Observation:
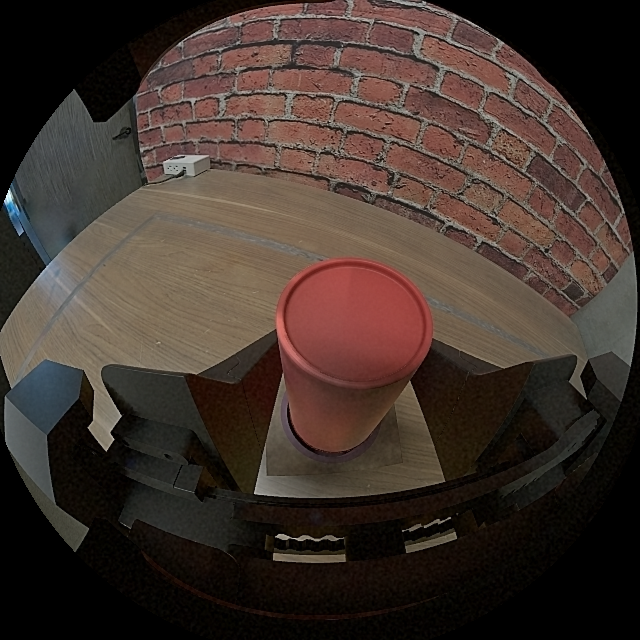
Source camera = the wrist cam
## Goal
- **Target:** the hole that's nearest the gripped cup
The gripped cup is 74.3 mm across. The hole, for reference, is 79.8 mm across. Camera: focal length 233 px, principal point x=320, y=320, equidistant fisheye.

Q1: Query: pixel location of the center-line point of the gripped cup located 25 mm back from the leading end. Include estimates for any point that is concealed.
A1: x=336, y=402
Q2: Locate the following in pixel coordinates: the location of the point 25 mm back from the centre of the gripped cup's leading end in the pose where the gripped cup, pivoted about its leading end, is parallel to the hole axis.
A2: x=341, y=402
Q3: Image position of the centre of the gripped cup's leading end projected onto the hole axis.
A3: x=335, y=410
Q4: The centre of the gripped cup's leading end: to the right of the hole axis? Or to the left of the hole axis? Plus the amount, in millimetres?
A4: 0.7 mm left
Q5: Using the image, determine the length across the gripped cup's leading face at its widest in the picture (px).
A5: 88
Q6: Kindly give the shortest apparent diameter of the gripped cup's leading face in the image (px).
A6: 83
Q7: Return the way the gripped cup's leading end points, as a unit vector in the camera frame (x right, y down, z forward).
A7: [0.00, 0.57, 0.82]
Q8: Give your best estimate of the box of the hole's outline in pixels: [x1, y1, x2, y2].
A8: [286, 370, 376, 457]
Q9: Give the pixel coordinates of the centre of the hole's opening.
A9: x=333, y=411
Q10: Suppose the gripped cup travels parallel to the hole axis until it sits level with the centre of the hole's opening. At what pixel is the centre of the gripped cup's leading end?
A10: x=332, y=411
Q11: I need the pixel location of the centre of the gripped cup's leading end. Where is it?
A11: x=334, y=409
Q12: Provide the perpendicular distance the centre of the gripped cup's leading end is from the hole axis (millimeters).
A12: 0.9
